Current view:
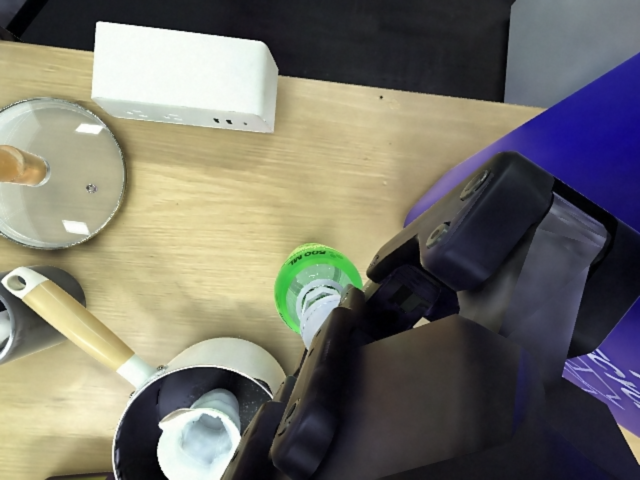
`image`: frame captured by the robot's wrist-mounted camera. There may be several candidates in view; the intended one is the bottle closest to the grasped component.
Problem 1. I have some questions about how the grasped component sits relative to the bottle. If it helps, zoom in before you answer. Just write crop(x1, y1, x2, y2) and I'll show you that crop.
crop(250, 270, 370, 390)
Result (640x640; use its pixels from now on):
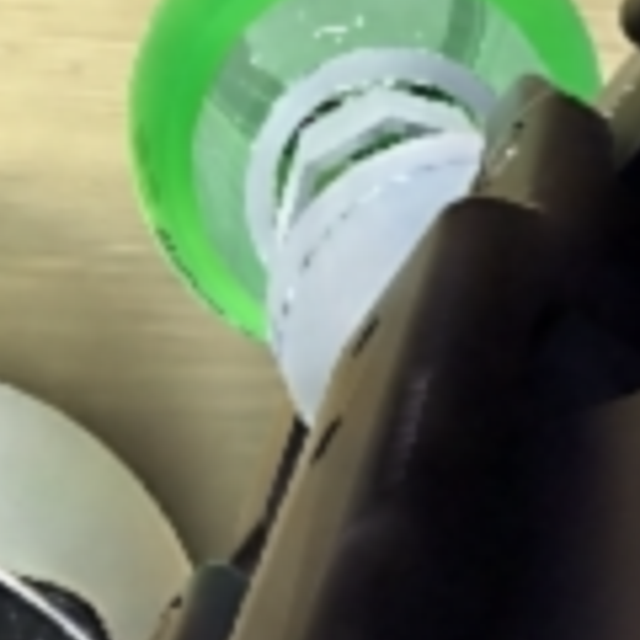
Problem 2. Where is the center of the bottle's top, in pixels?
(405, 242)
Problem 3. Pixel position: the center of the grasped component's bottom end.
(416, 275)
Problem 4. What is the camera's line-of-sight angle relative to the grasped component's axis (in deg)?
43.8
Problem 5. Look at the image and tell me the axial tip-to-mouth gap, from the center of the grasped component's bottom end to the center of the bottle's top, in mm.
8.6
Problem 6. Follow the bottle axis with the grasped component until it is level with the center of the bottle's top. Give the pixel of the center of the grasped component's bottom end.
(408, 248)
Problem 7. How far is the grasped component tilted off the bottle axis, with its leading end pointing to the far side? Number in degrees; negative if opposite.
-24.8
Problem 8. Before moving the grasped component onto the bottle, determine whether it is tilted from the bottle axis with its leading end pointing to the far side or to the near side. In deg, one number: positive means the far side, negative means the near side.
-24.8
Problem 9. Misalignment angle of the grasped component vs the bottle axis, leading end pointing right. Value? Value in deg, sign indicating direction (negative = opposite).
-11.9
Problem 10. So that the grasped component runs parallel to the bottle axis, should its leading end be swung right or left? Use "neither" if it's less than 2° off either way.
Right
